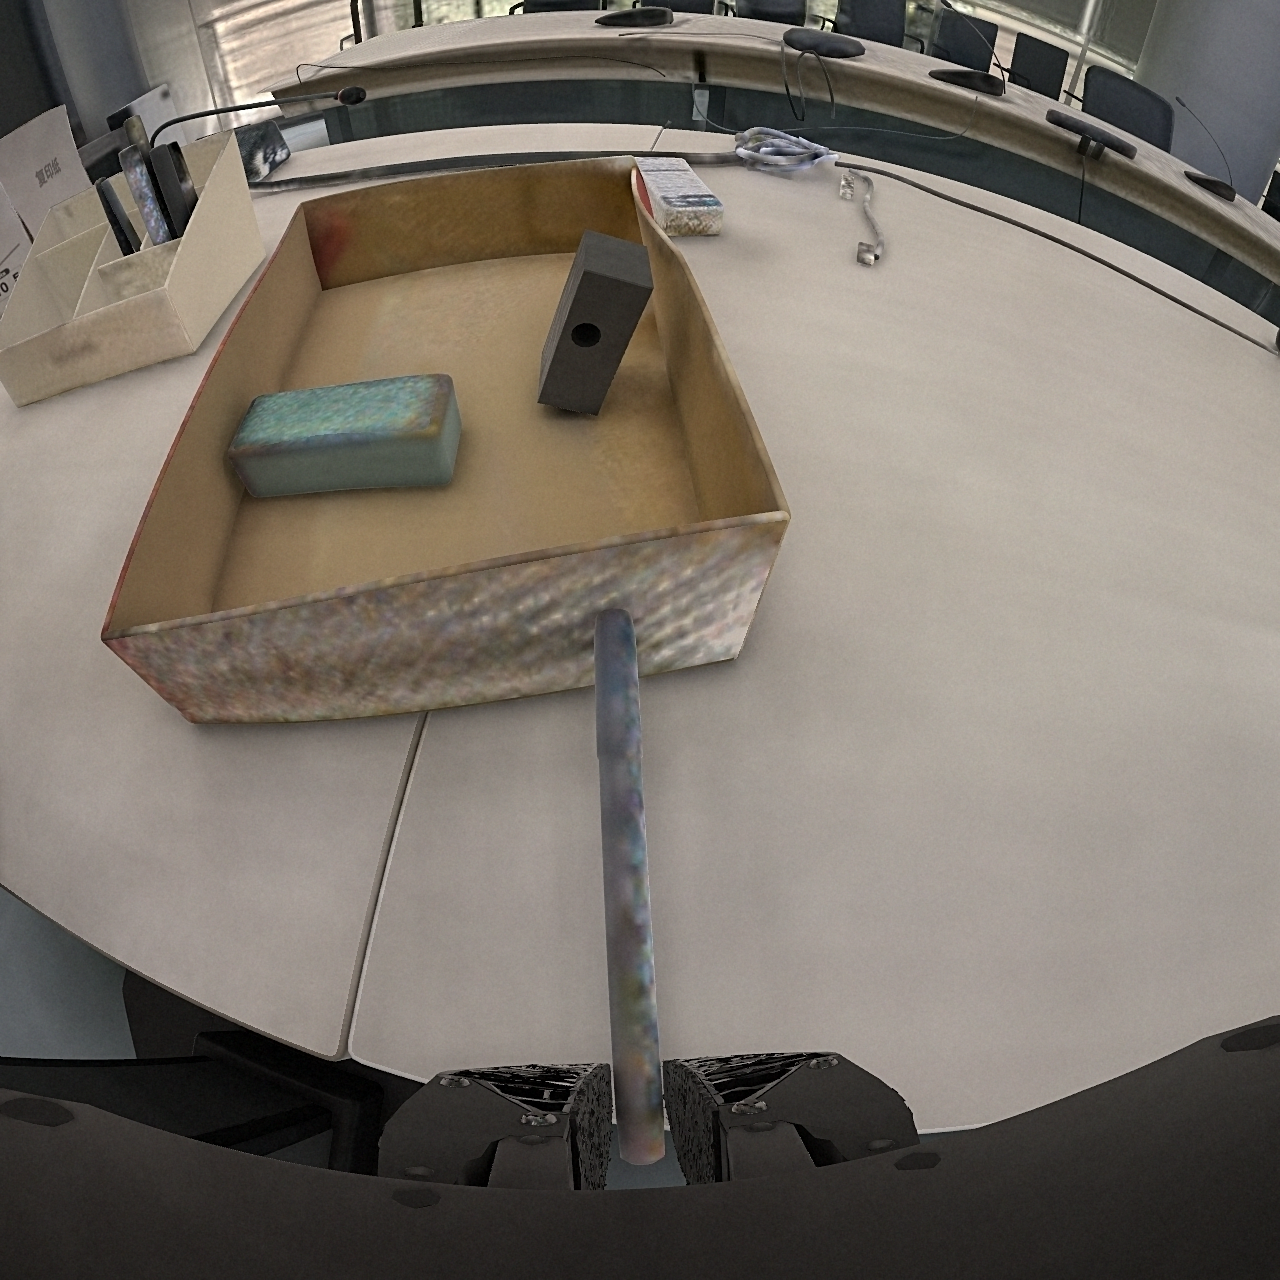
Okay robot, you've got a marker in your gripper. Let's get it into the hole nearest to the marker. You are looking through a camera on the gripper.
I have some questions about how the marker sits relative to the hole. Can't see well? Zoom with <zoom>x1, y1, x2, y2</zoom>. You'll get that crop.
<zoom>350, 240, 890, 780</zoom>
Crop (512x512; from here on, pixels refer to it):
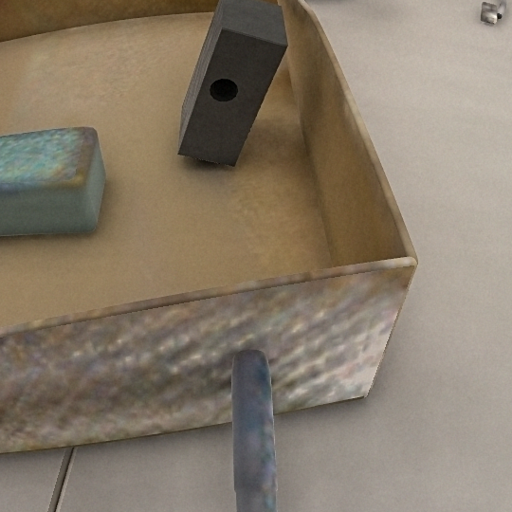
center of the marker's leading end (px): x=250, y=356
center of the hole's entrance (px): x=223, y=90
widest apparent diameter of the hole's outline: 29 px
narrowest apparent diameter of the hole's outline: 23 px
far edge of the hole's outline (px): x=224, y=101
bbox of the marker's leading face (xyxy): [232, 346, 267, 365]
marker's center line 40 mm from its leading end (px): x=255, y=478
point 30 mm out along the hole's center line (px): x=223, y=128
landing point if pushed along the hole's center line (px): x=240, y=97
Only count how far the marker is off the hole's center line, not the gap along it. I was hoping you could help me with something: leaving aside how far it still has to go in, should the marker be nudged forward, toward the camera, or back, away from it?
forward
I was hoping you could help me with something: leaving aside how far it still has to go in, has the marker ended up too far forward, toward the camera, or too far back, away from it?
back
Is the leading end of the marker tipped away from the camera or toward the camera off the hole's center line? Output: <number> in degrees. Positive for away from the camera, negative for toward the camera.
0
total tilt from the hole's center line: 0 deg
